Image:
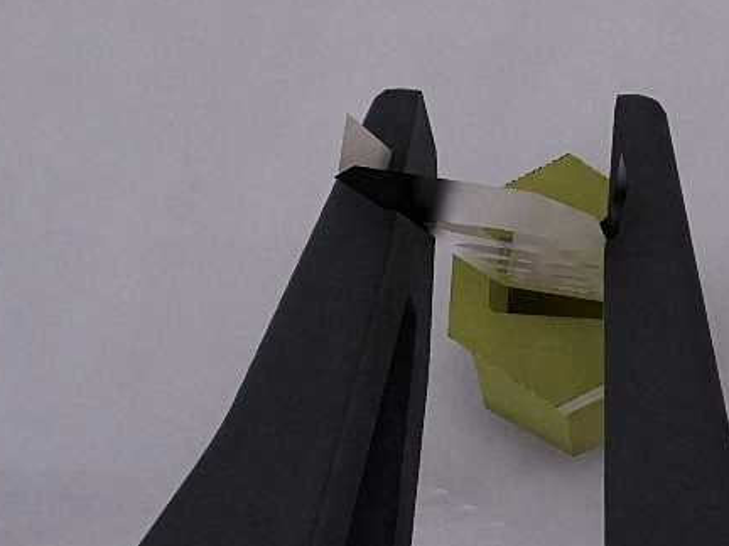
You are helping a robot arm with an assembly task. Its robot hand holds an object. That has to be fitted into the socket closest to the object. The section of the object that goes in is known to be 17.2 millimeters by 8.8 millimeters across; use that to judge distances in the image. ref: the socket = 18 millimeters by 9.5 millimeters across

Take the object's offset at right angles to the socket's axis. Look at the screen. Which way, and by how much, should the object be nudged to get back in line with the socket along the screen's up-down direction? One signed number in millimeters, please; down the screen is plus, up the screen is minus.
+0.9 mm

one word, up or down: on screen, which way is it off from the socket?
up

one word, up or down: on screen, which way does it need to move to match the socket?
down

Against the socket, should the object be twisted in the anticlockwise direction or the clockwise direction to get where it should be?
anticlockwise

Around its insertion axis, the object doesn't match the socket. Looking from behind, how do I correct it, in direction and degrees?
Counter-clockwise by 6°

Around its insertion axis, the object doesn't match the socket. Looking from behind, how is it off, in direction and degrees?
Clockwise by 6°

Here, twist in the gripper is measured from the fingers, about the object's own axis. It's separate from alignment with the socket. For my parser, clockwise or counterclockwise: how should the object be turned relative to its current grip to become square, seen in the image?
counterclockwise

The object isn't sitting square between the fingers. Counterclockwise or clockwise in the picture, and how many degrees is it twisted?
Clockwise, 6°

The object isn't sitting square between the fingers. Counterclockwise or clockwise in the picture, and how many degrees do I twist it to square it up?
Counterclockwise, 6°

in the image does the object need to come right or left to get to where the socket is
left
